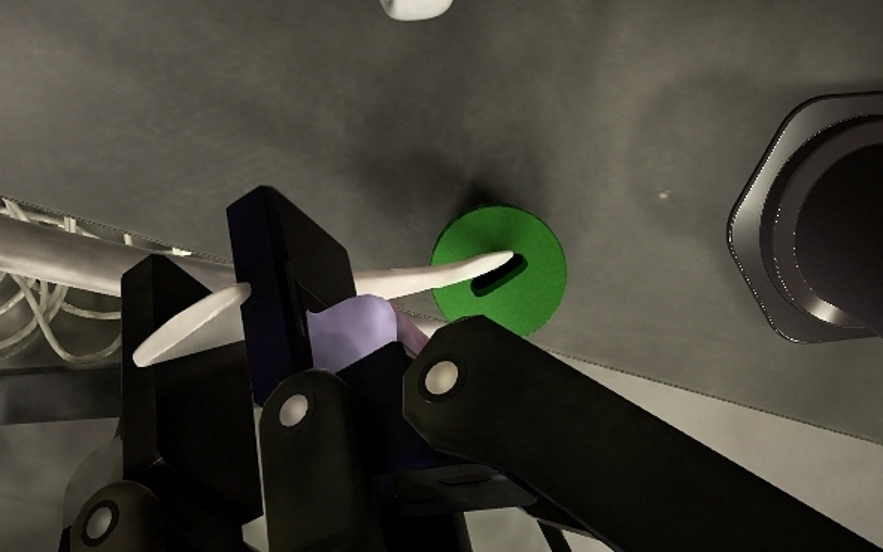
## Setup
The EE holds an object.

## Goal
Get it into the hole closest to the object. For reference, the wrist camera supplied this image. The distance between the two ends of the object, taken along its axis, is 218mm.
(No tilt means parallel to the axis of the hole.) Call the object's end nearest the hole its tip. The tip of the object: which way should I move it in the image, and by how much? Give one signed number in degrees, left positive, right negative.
12°

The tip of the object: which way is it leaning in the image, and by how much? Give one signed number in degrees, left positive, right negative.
-12°

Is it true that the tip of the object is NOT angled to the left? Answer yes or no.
yes

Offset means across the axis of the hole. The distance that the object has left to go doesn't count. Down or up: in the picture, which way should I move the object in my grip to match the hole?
down

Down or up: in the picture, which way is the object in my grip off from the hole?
up

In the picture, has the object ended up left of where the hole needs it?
No
